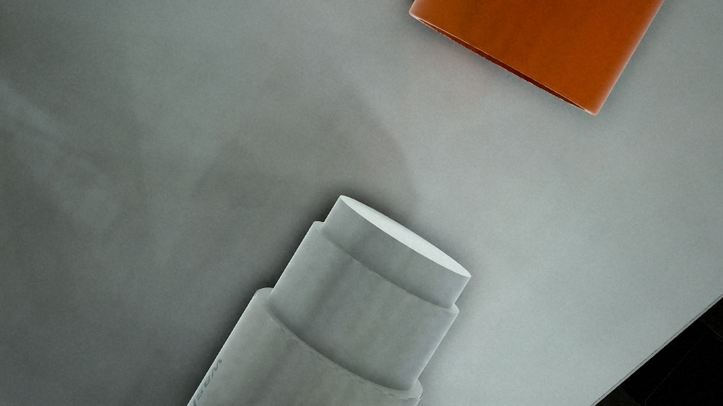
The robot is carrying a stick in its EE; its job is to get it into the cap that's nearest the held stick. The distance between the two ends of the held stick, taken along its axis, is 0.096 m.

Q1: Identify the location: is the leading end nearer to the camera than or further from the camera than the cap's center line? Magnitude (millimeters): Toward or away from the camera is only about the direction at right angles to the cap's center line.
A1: Unclear from this view: probably between 2.0 mm nearer and 20.0 mm further. A closer look or another angle would help.
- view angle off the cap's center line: 88.6°
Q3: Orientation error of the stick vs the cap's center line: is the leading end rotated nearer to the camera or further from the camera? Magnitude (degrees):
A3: further, 5.8°
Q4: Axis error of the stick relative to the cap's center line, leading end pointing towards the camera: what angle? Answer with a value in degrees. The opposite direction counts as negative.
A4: -5.8
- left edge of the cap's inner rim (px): (417, 18)
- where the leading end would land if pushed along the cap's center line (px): (501, 65)
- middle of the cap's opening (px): (501, 64)
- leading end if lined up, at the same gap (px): (402, 239)
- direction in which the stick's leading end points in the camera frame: [0.52, -0.85, -0.08]
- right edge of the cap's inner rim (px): (585, 110)
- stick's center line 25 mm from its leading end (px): (311, 386)
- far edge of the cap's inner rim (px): (500, 66)
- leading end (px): (405, 235)
